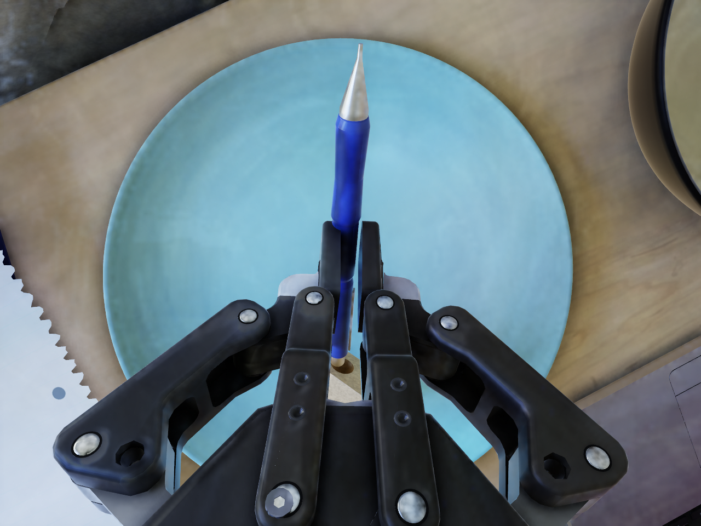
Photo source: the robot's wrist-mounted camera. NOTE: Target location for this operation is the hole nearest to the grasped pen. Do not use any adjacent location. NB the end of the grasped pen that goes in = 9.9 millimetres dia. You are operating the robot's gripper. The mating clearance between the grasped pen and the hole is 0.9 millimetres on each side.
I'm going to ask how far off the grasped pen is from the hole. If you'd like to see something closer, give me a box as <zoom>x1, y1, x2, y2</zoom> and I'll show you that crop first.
<zoom>300, 290, 400, 390</zoom>
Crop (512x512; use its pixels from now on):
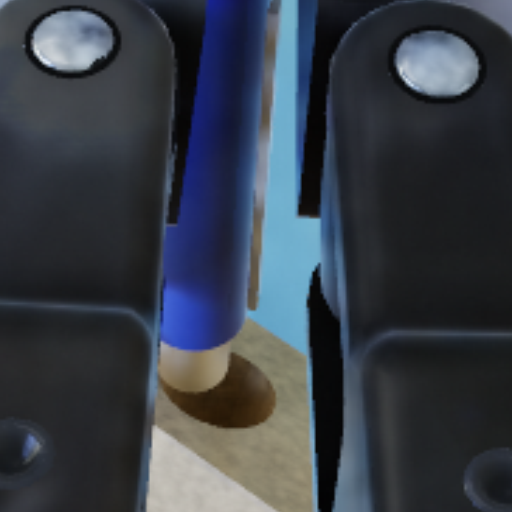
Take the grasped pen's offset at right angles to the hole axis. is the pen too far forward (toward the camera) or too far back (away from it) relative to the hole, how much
too far forward, 1 mm
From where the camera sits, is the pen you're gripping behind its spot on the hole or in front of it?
In front
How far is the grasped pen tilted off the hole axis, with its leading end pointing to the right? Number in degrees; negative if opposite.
10
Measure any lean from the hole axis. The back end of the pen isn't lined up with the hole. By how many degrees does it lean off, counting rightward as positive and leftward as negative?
-10°
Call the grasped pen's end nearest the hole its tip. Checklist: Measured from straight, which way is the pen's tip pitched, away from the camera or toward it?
The tip is pitched 17° away from the camera.
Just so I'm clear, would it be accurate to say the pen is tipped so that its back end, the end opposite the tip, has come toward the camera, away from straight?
Yes
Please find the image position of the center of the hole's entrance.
(217, 386)
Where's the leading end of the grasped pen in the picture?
(192, 367)
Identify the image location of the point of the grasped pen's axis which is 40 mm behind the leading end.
(210, 81)
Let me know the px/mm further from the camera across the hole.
6.5
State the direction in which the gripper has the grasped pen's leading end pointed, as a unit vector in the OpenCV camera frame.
[-0.06, 0.75, 0.66]
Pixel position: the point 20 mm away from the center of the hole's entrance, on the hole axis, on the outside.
(278, 222)
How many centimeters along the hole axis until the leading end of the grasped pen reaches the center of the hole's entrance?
0.2 cm
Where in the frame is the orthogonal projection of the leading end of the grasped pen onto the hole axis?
(222, 373)
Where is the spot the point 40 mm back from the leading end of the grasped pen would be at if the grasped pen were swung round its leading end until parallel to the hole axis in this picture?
(316, 22)
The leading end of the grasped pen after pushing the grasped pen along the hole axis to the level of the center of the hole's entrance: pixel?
(187, 380)
